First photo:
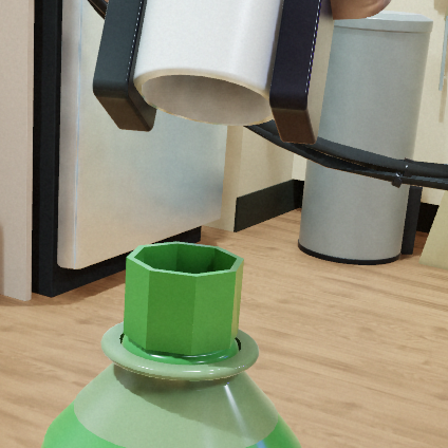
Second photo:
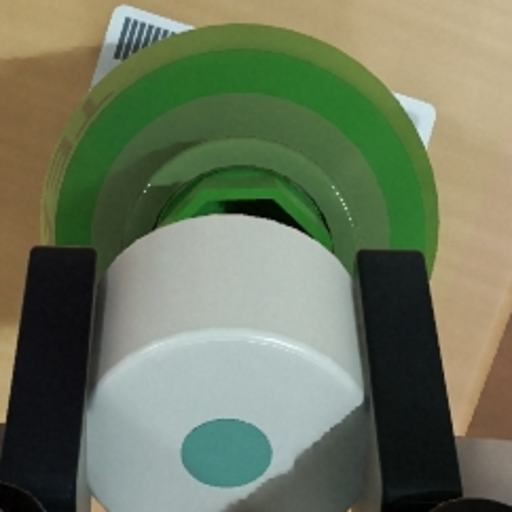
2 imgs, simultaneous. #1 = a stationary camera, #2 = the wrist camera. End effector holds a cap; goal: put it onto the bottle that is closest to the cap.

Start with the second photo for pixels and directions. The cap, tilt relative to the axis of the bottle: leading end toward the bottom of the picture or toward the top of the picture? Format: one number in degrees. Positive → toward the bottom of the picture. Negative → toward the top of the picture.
-27
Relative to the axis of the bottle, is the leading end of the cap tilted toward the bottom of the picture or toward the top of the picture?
Up
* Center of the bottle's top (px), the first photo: (185, 257)
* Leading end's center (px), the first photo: (206, 100)
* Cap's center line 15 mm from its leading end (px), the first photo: (218, 28)
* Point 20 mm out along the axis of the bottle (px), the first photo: (192, 162)
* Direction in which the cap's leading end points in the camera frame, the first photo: [-0.16, 0.98, -0.12]
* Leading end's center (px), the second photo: (225, 325)
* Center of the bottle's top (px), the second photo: (242, 277)
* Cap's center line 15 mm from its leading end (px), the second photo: (226, 416)
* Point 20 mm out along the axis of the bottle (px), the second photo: (243, 303)
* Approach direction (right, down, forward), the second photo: [0.04, -0.16, 0.99]
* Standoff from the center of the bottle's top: 32.4 mm
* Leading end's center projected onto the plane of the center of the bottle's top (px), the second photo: (226, 280)
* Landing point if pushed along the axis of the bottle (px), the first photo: (195, 258)
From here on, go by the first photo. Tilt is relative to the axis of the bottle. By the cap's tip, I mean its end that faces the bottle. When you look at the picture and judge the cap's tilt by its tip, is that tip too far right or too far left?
The tip is too far left.
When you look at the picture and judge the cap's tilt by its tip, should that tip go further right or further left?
The tip should go further right.
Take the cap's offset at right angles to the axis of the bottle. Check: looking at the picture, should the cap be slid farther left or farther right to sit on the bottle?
Farther left
